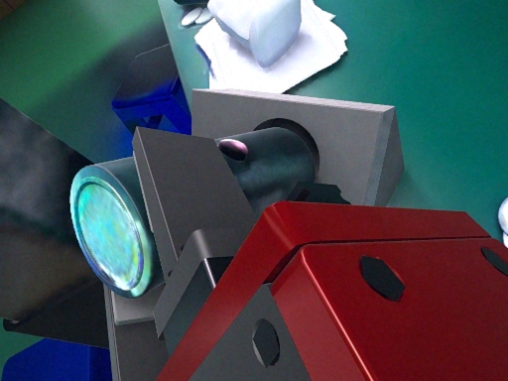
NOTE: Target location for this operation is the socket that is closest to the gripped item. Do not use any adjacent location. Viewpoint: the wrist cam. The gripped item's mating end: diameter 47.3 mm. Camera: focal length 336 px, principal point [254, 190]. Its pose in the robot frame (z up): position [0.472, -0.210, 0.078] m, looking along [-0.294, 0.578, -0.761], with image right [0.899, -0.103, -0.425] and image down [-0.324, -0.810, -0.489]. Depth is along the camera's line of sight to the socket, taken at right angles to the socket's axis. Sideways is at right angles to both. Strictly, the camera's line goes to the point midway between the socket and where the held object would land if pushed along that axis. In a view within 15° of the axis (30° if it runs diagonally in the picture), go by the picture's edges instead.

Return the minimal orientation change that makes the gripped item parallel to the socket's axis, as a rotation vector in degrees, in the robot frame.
[3, 6, 6]
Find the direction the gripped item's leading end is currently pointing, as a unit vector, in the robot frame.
[0.39, 0.59, -0.71]
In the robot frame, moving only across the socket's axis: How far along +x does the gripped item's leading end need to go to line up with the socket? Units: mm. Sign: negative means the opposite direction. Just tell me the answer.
0.1
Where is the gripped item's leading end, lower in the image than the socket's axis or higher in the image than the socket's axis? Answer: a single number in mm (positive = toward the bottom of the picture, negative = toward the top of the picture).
4.2
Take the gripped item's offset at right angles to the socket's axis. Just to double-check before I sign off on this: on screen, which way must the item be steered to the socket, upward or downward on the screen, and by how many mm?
Upward, 4.2 mm
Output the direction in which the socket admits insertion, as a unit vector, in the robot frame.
[0.26, 0.65, -0.71]
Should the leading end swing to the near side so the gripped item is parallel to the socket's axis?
no
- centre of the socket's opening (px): [279, 159]
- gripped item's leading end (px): [279, 167]
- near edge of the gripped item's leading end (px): [312, 151]
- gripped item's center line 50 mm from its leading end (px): [223, 189]
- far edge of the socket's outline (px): [248, 175]
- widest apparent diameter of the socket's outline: 82 px
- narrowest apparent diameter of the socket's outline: 74 px
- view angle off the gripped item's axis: 34.7 degrees
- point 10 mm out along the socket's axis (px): [272, 163]
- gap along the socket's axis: 3.6 mm
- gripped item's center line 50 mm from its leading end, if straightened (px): [236, 190]
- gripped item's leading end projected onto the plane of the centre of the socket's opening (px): [282, 166]
